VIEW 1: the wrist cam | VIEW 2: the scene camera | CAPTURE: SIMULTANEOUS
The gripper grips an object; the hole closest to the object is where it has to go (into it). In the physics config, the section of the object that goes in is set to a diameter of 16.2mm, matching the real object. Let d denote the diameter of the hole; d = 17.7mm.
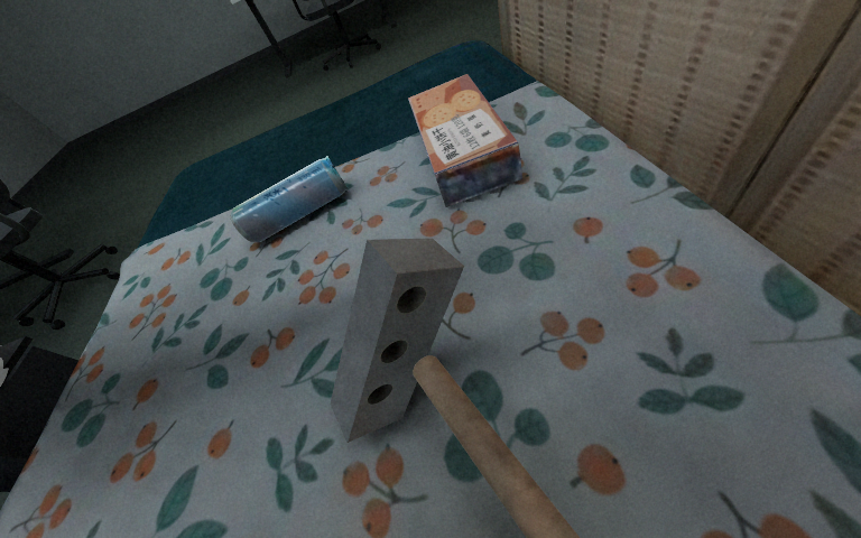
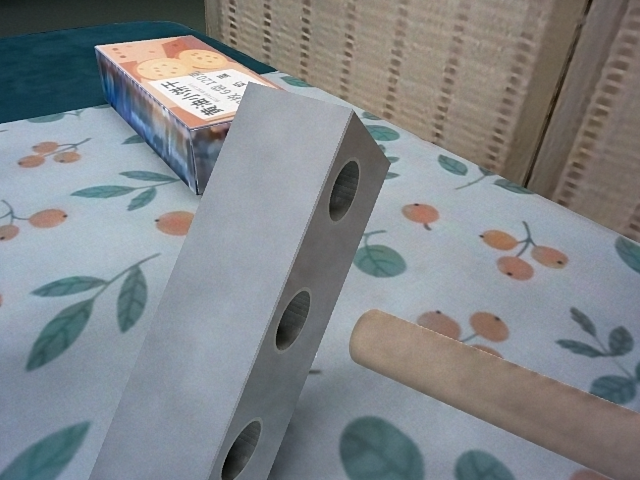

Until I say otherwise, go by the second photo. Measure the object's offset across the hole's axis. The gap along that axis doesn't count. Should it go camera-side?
Yes.
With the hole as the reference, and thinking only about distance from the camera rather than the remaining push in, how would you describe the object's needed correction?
Closer to the camera
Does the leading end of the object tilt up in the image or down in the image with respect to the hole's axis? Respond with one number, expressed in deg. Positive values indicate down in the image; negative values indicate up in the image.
1.1
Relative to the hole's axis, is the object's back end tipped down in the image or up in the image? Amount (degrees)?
Up, 1.1°
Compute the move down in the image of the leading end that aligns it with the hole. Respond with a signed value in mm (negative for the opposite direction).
4.4
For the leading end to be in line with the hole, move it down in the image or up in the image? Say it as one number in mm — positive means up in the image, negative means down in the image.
-4.4
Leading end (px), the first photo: (421,362)
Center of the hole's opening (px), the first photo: (394,351)
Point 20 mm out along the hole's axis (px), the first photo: (412,377)
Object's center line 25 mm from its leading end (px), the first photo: (447,396)
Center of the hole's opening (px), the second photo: (293,320)
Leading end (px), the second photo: (354,330)
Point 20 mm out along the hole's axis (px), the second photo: (358,350)
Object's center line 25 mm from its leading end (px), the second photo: (439,366)
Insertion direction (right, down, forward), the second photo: [-0.87, -0.33, 0.37]
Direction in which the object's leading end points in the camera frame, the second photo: [-0.87, -0.31, 0.38]
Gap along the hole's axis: 14.7 mm
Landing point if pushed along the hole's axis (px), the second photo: (309,310)
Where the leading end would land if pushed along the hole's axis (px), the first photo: (408,344)
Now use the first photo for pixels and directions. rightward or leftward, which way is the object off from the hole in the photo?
rightward
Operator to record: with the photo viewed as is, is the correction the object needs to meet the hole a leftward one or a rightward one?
Leftward
